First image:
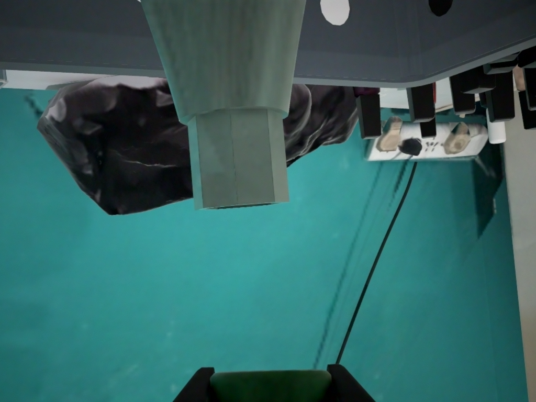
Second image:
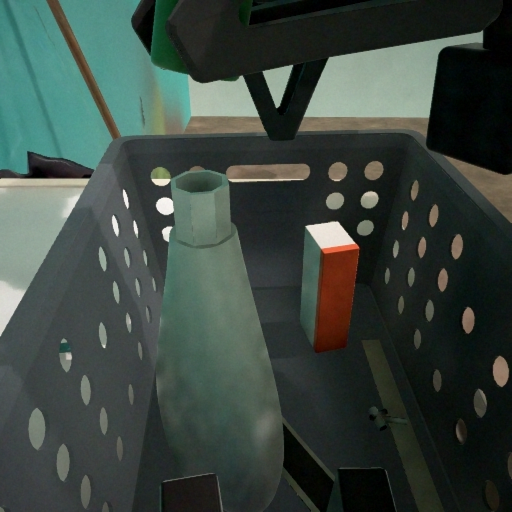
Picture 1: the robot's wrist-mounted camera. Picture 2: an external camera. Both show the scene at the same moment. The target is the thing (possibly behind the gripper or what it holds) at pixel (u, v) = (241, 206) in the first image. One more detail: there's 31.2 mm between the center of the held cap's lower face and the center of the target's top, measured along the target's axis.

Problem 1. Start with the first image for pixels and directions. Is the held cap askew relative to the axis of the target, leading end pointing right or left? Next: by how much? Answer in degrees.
Right, 4 degrees
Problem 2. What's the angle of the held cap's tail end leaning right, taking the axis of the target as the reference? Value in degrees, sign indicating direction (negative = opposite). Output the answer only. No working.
-4
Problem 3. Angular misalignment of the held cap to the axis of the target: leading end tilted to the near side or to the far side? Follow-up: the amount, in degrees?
Far side, 15 degrees
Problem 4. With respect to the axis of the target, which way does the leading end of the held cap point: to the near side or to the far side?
Far side
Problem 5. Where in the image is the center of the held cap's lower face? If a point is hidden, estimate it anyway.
[270, 370]
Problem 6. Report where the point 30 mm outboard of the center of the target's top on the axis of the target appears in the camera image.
[255, 365]
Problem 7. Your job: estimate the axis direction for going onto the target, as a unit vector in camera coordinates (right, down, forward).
[-0.08, -1.00, 0.04]
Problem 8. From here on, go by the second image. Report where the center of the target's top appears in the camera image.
[199, 181]
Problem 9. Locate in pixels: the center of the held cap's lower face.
[195, 73]
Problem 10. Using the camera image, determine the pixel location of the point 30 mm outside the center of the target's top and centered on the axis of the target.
[191, 76]
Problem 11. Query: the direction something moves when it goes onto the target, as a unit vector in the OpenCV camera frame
[0.01, 0.84, 0.55]
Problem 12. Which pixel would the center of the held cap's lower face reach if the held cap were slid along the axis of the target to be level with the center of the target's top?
[203, 185]
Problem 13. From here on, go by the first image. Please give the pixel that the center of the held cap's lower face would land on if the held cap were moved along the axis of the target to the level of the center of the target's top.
[256, 205]
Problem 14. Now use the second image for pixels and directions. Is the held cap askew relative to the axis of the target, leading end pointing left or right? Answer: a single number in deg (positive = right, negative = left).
-13
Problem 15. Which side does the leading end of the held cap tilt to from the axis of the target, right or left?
Left
